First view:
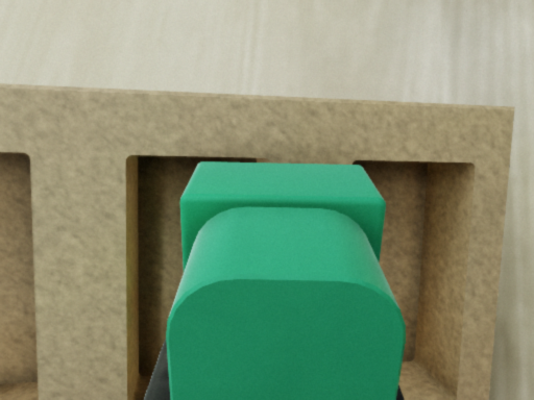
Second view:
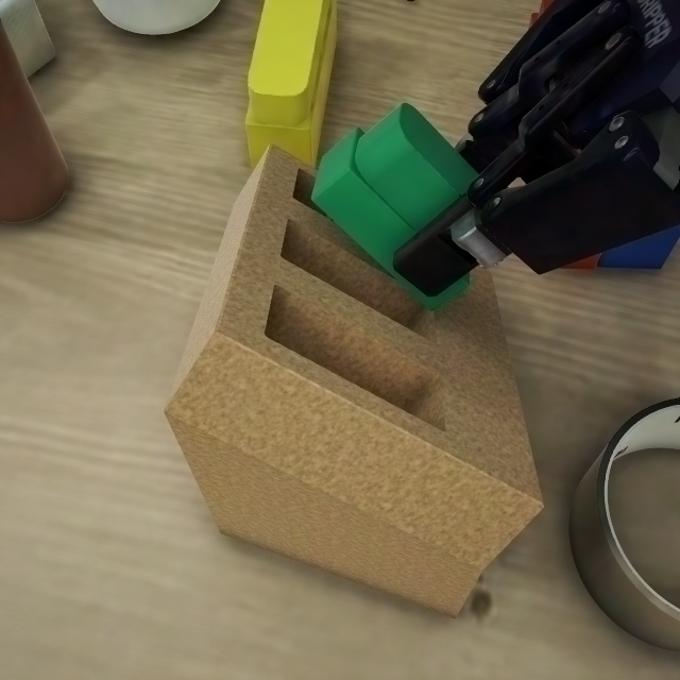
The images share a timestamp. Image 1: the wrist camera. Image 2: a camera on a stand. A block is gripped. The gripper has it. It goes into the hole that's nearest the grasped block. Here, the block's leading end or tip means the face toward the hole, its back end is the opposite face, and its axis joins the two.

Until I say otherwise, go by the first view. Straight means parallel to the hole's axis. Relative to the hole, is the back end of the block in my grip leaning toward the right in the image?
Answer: No

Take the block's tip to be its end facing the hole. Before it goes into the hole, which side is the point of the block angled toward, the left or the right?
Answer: It's angled toward the right.

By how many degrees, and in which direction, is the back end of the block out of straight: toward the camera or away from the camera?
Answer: 12°, away from the camera

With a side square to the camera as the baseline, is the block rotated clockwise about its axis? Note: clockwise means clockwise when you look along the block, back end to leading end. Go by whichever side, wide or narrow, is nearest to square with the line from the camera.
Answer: Yes

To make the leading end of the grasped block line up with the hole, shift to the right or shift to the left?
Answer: Left

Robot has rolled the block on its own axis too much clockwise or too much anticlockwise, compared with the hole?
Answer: anticlockwise

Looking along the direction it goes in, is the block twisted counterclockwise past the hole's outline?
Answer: Yes.

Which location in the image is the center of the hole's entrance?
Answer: (198, 293)

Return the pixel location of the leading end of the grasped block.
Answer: (275, 304)

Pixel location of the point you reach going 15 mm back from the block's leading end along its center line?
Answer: (276, 352)

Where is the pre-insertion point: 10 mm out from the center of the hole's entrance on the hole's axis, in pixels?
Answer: (199, 308)

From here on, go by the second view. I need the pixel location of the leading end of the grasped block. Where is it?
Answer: (376, 234)

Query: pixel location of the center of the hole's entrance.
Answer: (361, 280)

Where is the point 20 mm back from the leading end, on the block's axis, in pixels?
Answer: (417, 203)

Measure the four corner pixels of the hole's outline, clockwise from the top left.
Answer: (288, 218), (432, 300), (437, 344), (280, 257)

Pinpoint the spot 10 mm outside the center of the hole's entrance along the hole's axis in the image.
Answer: (376, 259)

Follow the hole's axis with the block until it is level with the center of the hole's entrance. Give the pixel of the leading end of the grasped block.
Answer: (359, 259)

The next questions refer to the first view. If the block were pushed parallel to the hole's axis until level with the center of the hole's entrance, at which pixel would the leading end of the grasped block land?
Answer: (266, 287)
